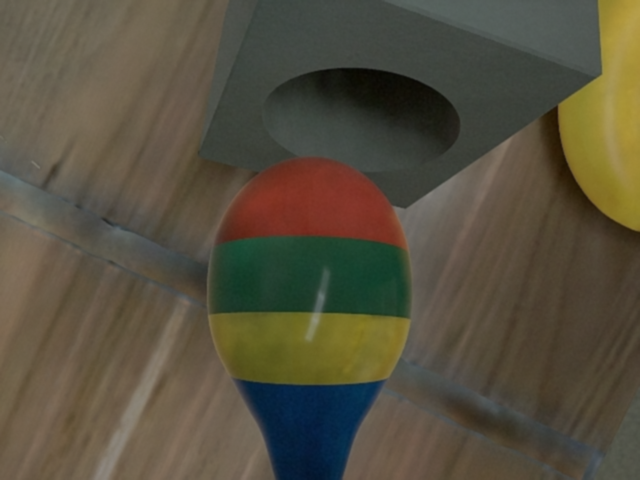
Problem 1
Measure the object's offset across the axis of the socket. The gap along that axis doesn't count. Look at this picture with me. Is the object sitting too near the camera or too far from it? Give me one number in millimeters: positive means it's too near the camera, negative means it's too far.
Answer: +3 mm

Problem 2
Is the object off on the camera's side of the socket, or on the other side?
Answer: the camera's side

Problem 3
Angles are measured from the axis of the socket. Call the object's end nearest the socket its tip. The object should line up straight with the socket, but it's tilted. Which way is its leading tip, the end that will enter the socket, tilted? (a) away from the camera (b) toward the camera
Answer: b

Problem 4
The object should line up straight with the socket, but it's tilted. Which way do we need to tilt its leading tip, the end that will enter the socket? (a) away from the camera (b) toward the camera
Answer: a

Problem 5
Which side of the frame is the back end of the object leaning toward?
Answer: Right

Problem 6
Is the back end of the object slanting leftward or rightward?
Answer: It slants rightward.

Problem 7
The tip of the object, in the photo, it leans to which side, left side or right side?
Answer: left

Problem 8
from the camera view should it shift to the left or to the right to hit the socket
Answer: to the right

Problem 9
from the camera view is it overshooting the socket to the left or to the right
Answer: to the left

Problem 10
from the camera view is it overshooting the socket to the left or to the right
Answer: to the left
